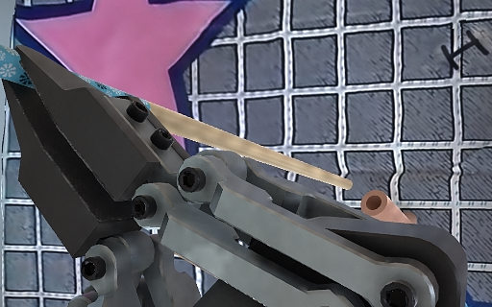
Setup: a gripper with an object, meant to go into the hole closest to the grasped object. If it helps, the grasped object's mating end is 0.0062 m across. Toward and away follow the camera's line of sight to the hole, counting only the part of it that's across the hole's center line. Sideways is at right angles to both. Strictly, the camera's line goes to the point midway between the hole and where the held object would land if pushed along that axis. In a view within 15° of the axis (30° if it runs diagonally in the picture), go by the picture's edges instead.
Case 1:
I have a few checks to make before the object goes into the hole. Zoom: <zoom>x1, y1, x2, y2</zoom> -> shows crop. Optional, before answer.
<zoom>310, 130, 410, 230</zoom>
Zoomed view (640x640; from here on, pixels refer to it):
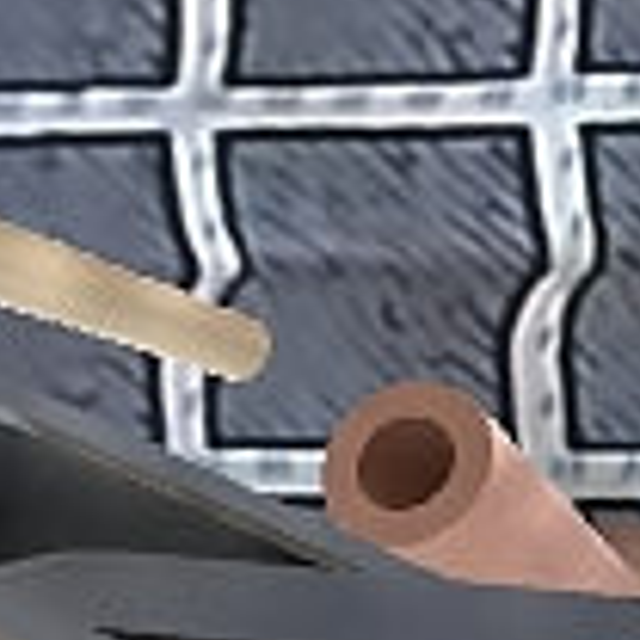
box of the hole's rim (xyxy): [357, 416, 454, 510]
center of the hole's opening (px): [405, 463]
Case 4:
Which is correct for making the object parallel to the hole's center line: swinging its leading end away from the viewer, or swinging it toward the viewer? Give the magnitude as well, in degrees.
toward, 12°
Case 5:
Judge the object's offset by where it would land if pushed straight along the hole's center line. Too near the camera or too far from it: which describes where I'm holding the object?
Too far from it.
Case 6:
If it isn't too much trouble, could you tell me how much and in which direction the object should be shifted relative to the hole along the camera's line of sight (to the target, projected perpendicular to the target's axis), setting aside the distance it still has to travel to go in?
8 mm toward the camera
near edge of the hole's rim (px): [437, 494]
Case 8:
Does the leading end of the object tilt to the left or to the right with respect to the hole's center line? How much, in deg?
right, 12°
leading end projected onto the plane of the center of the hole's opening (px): [332, 435]
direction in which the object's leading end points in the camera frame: [0.60, 0.21, 0.77]
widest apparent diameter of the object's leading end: 64 px
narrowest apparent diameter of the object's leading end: 57 px
